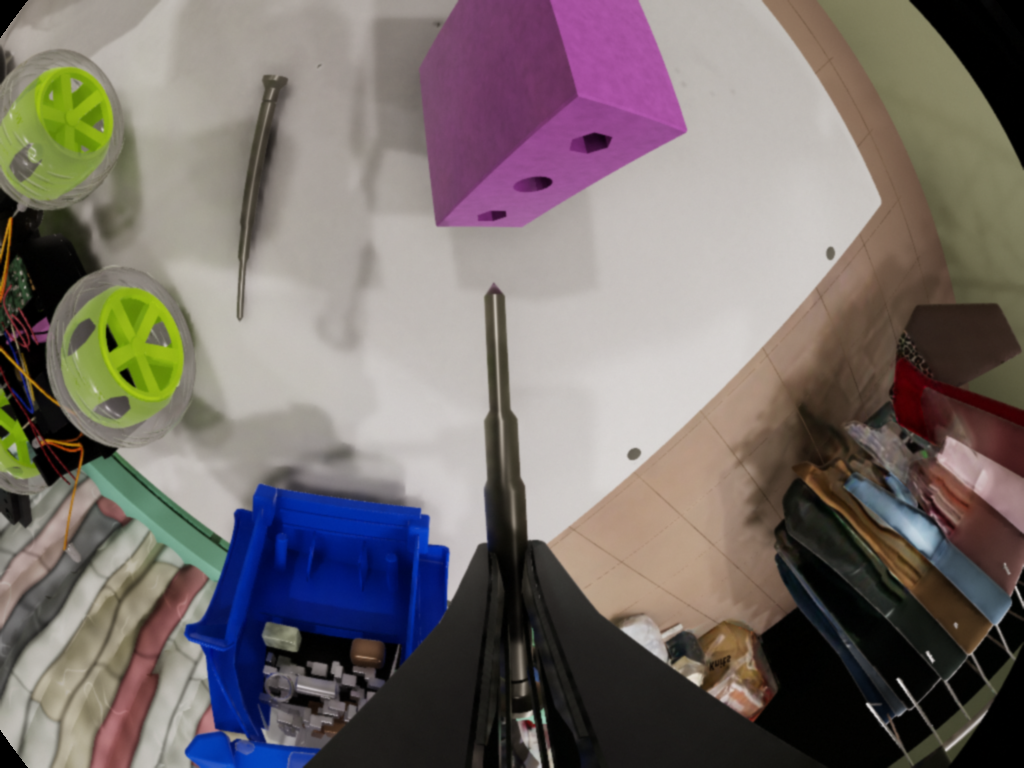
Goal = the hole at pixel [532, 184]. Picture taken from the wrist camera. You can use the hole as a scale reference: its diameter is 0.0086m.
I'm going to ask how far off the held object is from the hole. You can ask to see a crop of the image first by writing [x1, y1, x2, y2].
[330, 100, 660, 430]
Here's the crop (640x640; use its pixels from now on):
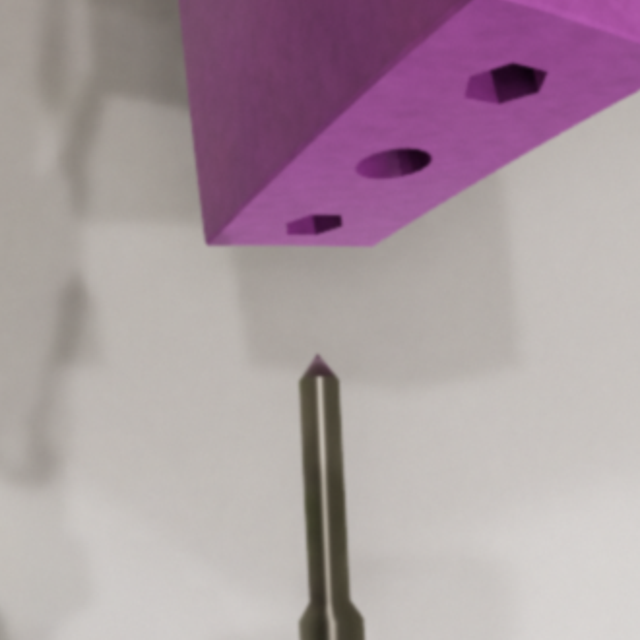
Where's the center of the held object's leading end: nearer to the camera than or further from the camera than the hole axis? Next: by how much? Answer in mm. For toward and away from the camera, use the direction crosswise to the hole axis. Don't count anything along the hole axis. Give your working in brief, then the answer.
Leading end at [317, 353], hole at [393, 164]
Gap along the axis ≈ 20.2 mm
Pushed straight in, it lands at [292, 186]
Its miss has a component of 6.3 px further from the camera
Scale that way ≈ 3.23 px/mm
Offset = 6.3 / 3.23 = 2.0 mm
Answer: 2.0 mm further
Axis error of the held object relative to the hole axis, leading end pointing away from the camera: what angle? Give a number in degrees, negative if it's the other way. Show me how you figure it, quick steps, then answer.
If it were straight, the held object would be seen about 80° from end-on
It's seen about 77° from end-on
Its back end leans 80 - 77 = 3° nearer to the camera, so its leading end points further from the camera
Answer: 3
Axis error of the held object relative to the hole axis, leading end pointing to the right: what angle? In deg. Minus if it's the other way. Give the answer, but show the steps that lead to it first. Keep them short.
Leading end at [317, 353]
30 mm back along its center line: [331, 624]
If it were straight, that would be at [357, 620]
The difference has a component of 25.4 px to the left
At about 9.06 px/mm, that's 25.4 / 9.06 = 2.8 mm
Its back end leans asin(2.8 / 30) = 5° that way, so its leading end points to the right
Answer: 5
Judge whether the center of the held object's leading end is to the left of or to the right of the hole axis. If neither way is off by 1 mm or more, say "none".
Left
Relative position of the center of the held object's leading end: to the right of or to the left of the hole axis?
Left
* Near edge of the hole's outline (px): [393, 149]
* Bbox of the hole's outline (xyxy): [355, 148, 431, 178]
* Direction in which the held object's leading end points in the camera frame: [-0.05, -1.00, -0.01]
